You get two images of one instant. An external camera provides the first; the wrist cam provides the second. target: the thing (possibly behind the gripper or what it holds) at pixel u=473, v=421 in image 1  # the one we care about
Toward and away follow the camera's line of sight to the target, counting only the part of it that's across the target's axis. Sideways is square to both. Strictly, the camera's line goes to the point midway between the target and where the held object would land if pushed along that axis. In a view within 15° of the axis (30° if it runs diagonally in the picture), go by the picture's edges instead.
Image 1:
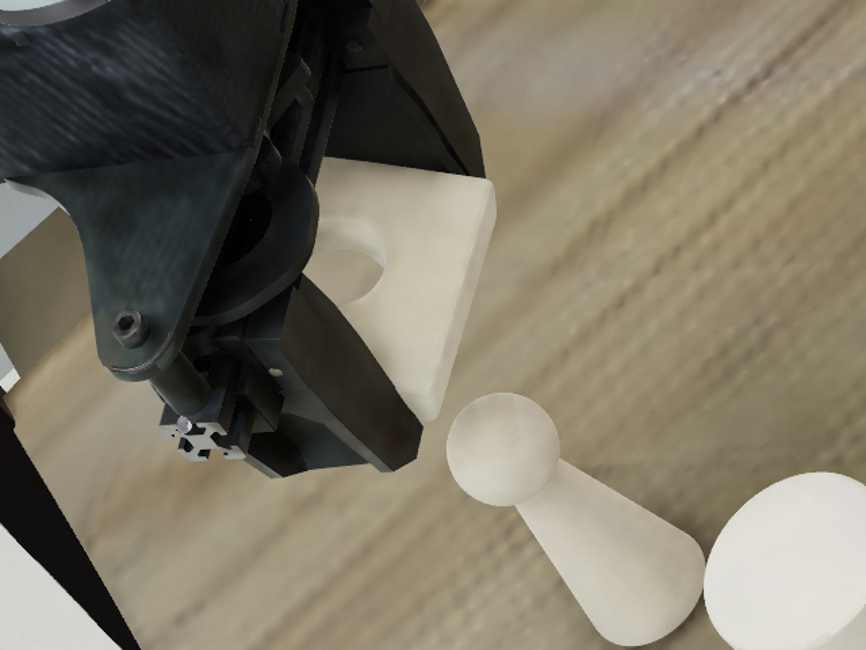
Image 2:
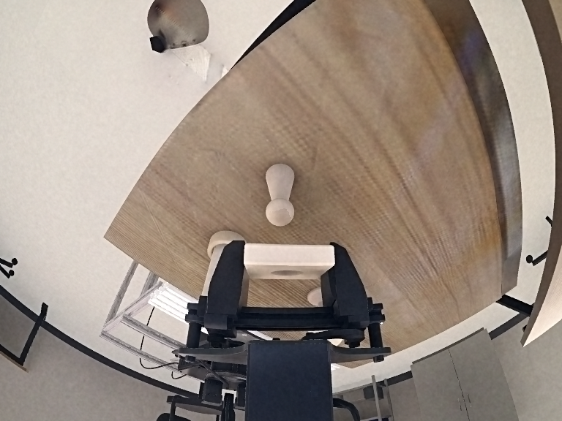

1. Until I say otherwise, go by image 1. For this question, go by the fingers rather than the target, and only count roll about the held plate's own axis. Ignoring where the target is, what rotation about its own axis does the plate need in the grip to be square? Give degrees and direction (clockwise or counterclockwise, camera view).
3° counterclockwise
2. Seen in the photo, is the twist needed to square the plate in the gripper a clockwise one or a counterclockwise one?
It's a counterclockwise twist.
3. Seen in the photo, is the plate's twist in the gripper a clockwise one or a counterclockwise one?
It's a clockwise twist.
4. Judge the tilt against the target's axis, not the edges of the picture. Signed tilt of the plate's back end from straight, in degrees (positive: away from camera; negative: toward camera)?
-22°
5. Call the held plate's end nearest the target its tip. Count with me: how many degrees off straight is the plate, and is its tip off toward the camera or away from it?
22 degrees, away from the camera.
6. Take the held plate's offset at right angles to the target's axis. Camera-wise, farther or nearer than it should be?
Farther
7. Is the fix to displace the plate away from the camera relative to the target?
No
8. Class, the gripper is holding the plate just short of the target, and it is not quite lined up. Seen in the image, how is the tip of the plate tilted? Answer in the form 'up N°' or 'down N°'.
down 19°
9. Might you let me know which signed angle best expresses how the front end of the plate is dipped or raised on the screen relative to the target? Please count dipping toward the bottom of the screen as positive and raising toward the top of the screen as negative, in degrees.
+19°
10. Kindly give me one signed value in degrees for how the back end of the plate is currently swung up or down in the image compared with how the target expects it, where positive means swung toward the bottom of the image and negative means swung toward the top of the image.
-19°
